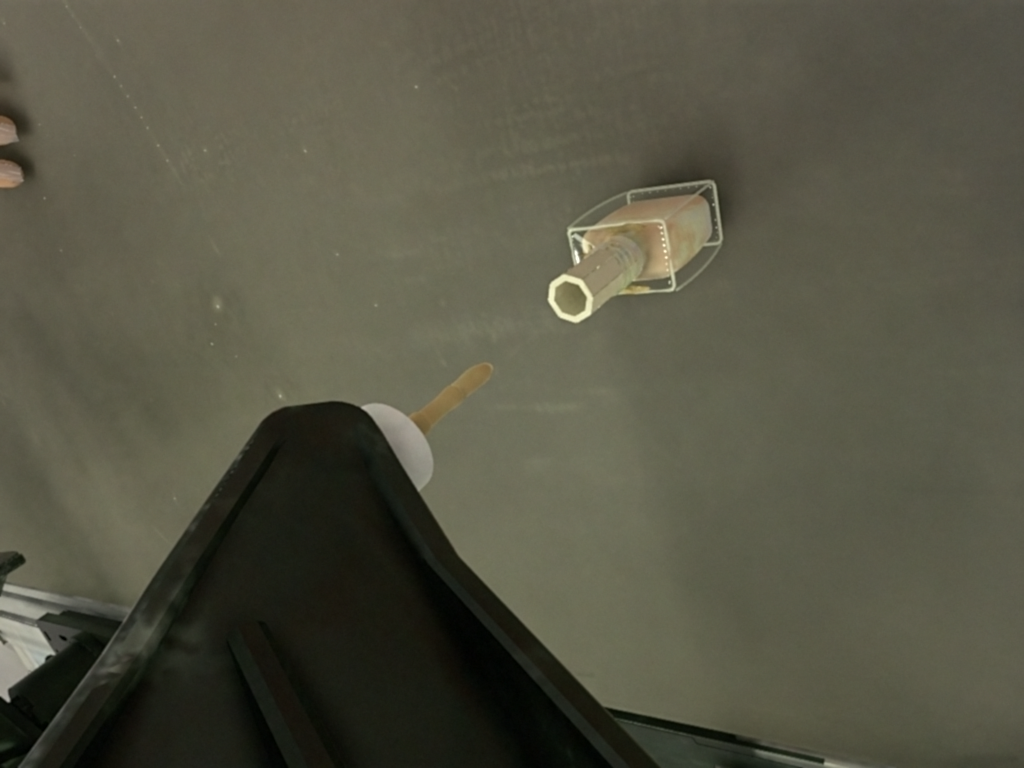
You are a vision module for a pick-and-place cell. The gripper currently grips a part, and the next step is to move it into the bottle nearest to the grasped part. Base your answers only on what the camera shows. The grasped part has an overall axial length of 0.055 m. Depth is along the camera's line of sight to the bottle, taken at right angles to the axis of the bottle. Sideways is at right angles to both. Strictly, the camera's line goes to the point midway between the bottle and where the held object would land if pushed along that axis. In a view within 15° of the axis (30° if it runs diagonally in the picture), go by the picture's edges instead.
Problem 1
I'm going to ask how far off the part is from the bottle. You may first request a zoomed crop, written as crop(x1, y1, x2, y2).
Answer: crop(410, 120, 710, 420)
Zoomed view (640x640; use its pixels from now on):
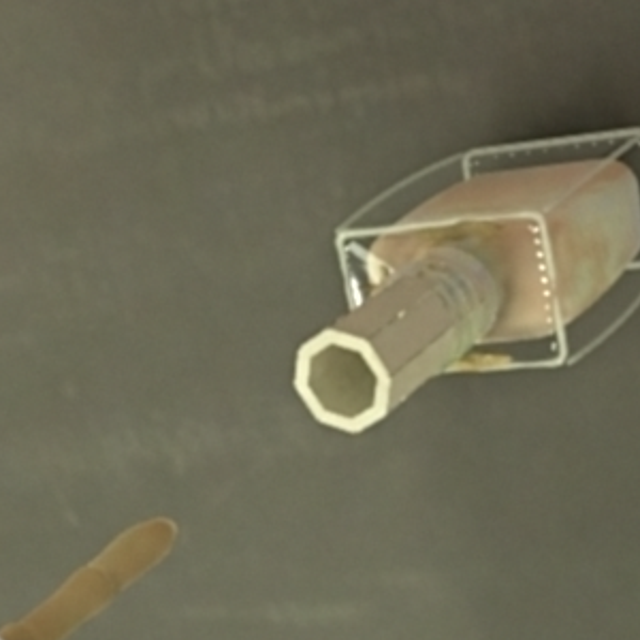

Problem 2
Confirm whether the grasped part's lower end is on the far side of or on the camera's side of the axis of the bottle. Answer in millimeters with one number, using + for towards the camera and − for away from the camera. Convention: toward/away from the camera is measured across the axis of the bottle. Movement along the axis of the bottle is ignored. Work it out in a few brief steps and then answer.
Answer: Leading end at (164, 527), bottle at (342, 381)
Gap along the axis ≈ 38.9 mm
Pushed straight in, it lands at (373, 360)
Its miss has a component of 37.2 px towards the camera
Scale that way ≈ 8.21 px/mm
Offset = 37.2 / 8.21 = 4.5 mm
Answer: +4.5

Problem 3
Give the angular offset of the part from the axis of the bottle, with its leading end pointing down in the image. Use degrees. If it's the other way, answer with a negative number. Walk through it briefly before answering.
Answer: Leading end at (164, 527)
10 mm back along its center line: (97, 583)
If it were straight, that would be at (95, 582)
The difference has a component of 2.4 px down in the image
At about 12.84 px/mm, that's 2.4 / 12.84 = 0.2 mm
Its tail end leans asin(0.2 / 10) = 1° that way, so its leading end points up in the image
Answer: -1
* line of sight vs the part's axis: 43°
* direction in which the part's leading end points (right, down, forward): [0.50, -0.46, 0.74]
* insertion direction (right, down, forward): [0.51, -0.44, 0.73]
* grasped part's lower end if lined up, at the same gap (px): (131, 548)
